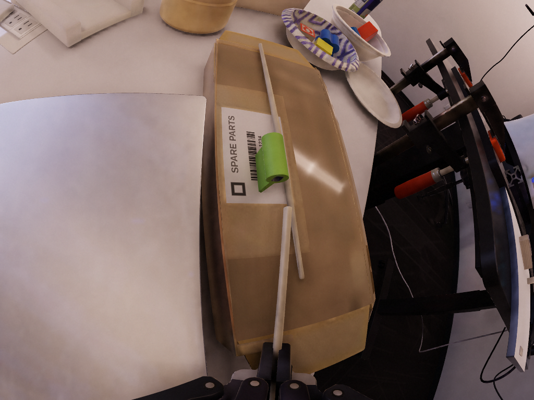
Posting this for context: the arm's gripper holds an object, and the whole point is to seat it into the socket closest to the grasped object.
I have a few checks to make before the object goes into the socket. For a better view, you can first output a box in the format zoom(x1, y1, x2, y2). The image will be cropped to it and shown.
zoom(230, 160, 330, 260)
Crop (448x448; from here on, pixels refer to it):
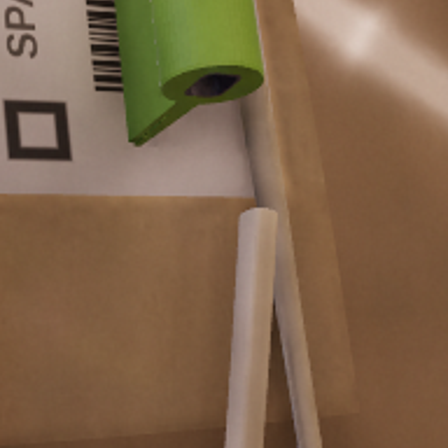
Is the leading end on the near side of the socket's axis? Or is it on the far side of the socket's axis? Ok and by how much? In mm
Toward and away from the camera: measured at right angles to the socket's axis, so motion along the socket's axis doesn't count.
2.9 mm to the far side
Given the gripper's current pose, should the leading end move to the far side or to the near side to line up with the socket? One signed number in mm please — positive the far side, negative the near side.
-2.9
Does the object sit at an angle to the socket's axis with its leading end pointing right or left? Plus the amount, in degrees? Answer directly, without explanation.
10° right
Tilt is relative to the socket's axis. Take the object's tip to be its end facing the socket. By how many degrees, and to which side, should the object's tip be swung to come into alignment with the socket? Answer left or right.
10 degrees, left
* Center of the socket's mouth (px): (212, 85)
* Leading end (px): (258, 212)
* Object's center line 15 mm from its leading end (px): (252, 327)
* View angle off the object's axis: 76°
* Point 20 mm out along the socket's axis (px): (231, 233)
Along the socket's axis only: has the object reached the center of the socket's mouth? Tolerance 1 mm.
No
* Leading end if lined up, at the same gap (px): (228, 210)
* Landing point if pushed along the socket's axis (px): (242, 89)
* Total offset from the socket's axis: 4.8 mm
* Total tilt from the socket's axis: 10°
